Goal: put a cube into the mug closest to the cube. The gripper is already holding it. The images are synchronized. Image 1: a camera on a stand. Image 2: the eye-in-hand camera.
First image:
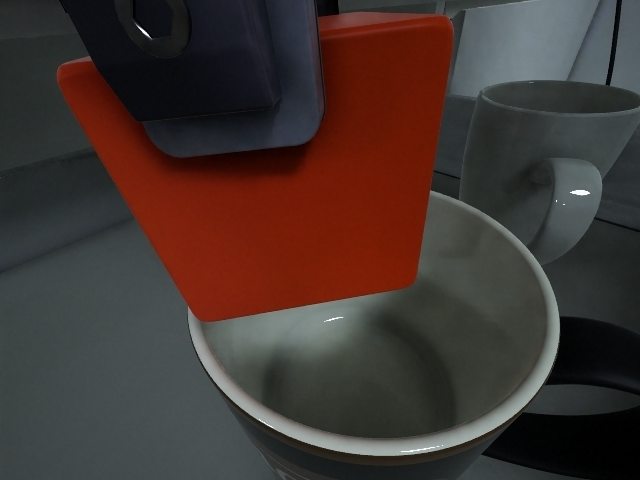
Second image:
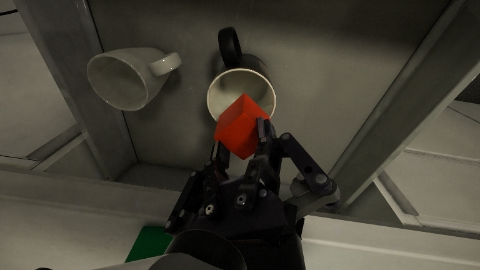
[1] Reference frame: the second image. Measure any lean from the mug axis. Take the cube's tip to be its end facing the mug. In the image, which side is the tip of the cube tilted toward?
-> Left
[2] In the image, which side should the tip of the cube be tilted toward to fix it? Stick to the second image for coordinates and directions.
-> Right
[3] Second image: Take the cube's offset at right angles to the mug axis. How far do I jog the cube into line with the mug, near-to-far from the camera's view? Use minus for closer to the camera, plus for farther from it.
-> -16 mm
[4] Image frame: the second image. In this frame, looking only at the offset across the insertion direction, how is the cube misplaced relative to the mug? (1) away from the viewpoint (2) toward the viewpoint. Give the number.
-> 1
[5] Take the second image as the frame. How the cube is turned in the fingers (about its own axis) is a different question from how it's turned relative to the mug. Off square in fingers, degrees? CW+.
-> -14°
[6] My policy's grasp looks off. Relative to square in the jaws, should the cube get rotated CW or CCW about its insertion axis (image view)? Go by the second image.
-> CW
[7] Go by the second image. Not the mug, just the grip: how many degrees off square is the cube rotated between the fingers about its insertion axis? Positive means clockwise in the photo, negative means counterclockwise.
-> -14°
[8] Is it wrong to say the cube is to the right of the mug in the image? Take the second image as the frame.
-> No
